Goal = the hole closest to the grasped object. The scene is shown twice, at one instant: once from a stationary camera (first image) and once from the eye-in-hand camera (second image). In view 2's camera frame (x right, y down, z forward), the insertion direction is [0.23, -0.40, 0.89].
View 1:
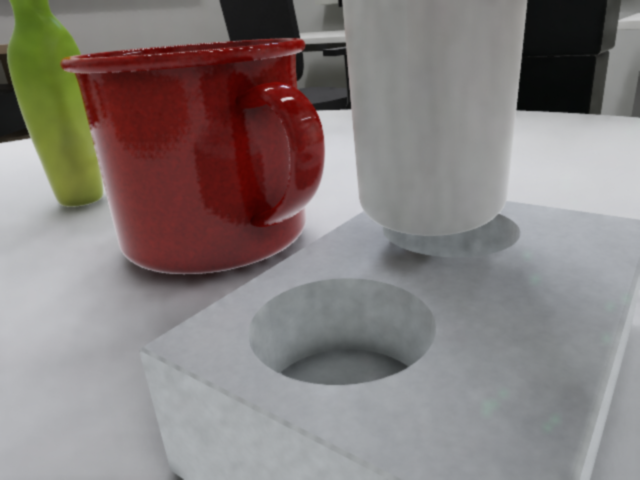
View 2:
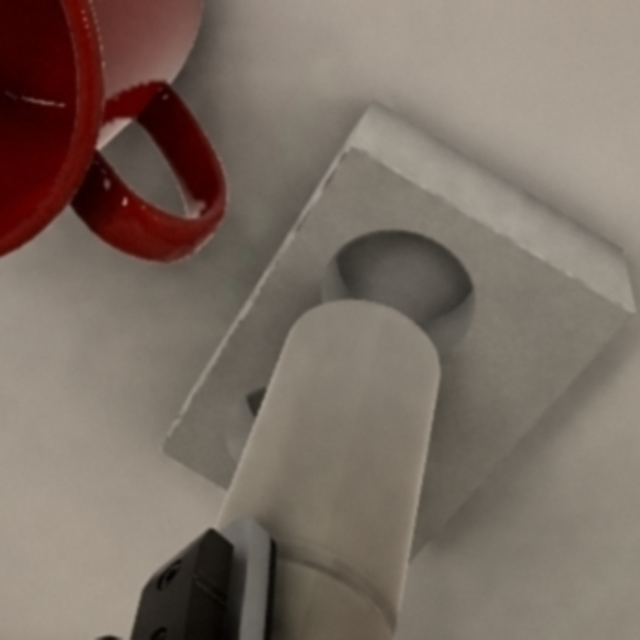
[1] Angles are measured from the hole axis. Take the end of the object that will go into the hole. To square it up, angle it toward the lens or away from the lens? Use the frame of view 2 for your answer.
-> Away from the lens

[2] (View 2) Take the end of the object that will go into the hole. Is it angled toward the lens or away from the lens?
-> Toward the lens

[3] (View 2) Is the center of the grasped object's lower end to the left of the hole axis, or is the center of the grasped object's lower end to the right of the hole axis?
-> Left

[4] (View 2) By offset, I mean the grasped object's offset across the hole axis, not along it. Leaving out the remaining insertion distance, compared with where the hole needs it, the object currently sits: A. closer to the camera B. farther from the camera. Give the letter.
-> B
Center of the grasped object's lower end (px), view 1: (430, 201)
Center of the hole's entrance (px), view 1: (449, 228)
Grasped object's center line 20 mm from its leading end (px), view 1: (431, 128)
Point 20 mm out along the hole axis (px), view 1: (452, 159)
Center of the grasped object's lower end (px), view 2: (363, 355)
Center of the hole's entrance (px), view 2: (396, 299)
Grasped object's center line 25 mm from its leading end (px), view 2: (341, 433)
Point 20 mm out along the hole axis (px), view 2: (385, 343)
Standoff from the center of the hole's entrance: 11.6 mm
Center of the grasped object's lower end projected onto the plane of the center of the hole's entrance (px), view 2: (370, 329)
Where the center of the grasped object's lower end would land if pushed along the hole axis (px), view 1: (430, 242)

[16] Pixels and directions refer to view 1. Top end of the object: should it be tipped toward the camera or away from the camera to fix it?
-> away
